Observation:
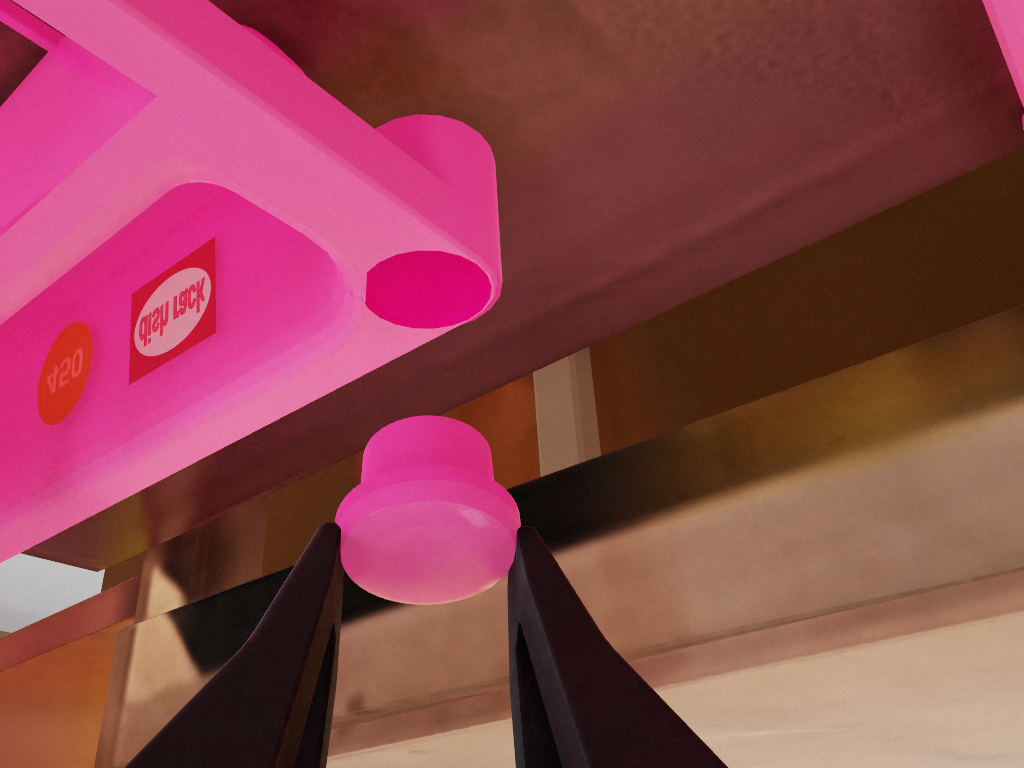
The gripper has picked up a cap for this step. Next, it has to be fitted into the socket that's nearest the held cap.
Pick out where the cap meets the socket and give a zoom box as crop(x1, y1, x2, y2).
crop(250, 140, 730, 620)
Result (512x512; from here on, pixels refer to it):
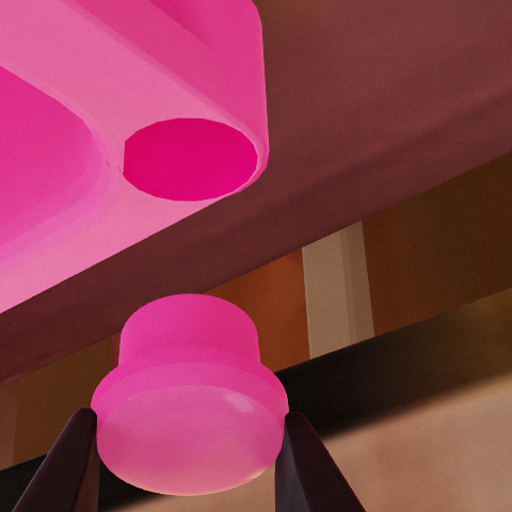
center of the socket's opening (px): x=187, y=161
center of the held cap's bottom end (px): x=189, y=341
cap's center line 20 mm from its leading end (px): x=190, y=443
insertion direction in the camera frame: [-0.05, -0.86, 0.51]
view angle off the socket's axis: 53 degrees
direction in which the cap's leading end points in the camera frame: [-0.07, -0.69, 0.72]
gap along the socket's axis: 30.8 mm
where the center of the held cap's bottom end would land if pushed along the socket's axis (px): x=188, y=185
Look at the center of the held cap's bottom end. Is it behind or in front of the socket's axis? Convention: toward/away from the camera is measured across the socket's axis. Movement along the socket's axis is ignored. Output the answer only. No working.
behind
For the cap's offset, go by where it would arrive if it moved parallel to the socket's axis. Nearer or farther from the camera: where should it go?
nearer
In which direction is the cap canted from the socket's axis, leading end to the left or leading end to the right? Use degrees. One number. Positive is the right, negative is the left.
0
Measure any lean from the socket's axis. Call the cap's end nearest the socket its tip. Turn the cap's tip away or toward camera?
toward
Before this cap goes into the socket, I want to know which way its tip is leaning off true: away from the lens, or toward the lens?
Away from the lens
